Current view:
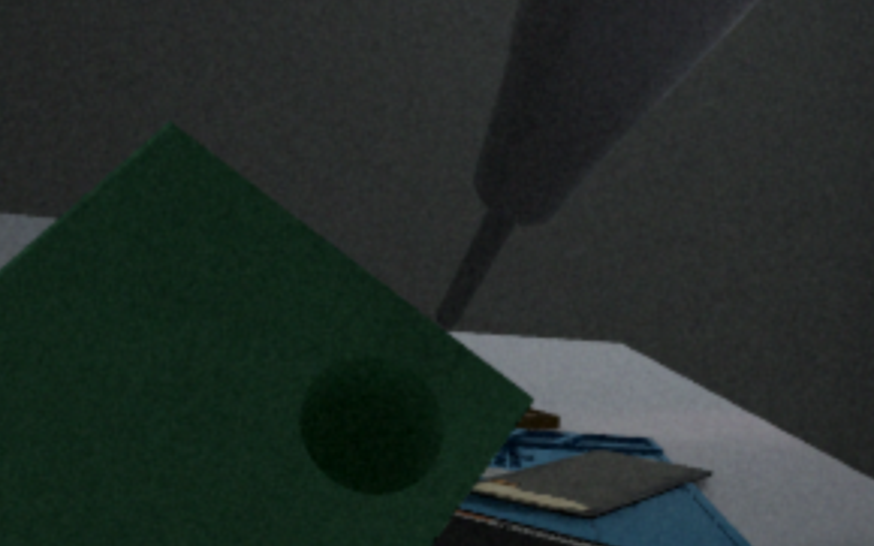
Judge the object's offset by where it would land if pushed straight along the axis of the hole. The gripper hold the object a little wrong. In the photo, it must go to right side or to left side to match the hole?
Left side

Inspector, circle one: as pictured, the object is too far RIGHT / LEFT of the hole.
Right

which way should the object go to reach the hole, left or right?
left

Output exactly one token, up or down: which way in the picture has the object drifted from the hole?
up

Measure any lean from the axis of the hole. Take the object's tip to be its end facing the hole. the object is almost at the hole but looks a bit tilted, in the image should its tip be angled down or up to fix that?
its tip should be angled up.
